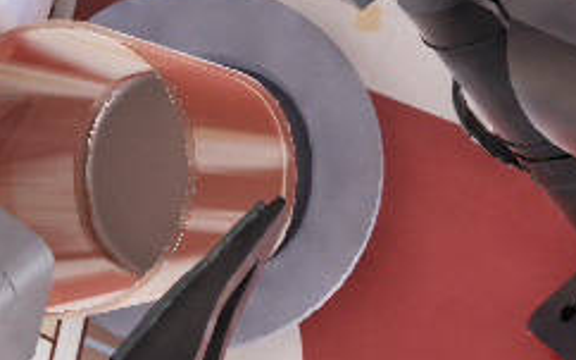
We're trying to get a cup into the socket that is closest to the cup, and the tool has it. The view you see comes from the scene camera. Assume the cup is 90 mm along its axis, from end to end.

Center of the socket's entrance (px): [198, 165]
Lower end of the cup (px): [190, 175]
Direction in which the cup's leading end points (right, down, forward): [0.21, 0.03, 0.98]
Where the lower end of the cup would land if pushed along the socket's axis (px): [193, 179]
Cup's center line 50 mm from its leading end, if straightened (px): [174, 158]

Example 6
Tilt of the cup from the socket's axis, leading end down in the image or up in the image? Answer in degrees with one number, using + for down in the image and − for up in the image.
-4

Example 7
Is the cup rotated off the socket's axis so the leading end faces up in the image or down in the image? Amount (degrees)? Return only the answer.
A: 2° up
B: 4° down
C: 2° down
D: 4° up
D

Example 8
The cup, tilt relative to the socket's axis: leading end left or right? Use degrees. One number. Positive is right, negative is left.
16

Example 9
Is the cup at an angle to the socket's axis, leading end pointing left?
No

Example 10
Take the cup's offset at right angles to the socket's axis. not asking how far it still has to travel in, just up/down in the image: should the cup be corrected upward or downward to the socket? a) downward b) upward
b

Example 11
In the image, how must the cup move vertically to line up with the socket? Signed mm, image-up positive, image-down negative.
+4.0 mm
